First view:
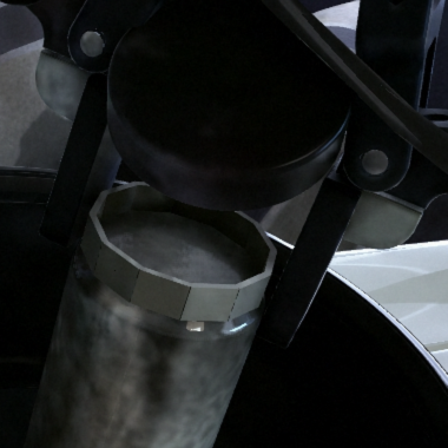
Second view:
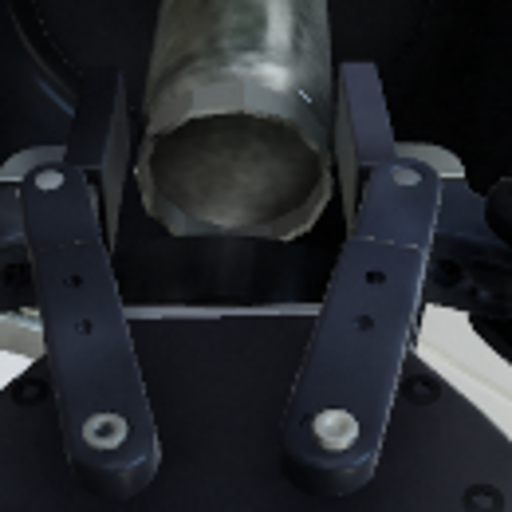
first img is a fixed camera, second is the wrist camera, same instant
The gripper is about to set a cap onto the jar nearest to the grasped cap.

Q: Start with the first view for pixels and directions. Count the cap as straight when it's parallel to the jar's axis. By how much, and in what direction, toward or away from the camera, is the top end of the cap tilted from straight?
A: 25.9° toward the camera
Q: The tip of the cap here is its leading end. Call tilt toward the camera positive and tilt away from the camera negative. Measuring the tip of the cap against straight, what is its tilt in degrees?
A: -25.9°
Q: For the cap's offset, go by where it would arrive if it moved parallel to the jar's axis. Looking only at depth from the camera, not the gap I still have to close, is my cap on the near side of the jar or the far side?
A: It's on the far side.
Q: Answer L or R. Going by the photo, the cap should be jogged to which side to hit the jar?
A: L
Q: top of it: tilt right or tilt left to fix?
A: right
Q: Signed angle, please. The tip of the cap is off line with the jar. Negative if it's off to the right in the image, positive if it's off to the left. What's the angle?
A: -5.7°
